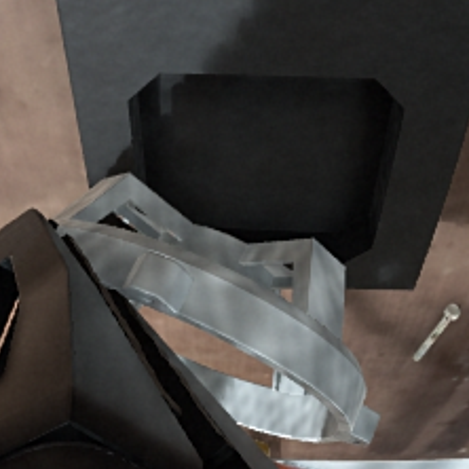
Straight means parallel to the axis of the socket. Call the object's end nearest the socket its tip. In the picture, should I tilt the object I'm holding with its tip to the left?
Yes

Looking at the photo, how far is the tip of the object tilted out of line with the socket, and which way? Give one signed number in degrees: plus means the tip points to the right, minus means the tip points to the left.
19.3°

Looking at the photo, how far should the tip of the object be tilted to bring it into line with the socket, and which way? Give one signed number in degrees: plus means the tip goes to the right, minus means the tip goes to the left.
-19.3°

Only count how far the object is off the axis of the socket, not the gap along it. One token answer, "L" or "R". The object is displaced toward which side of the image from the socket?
L

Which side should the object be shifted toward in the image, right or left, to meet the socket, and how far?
Right, 9.3 mm

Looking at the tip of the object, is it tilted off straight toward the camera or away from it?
Toward

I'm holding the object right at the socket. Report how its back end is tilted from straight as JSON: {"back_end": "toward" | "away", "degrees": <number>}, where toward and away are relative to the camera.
{"back_end": "away", "degrees": 16.1}

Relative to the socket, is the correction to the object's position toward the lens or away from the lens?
Toward the lens

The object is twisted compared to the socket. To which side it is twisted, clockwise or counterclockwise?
Clockwise

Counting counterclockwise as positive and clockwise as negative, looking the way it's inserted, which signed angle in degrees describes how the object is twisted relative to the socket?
-1.8°
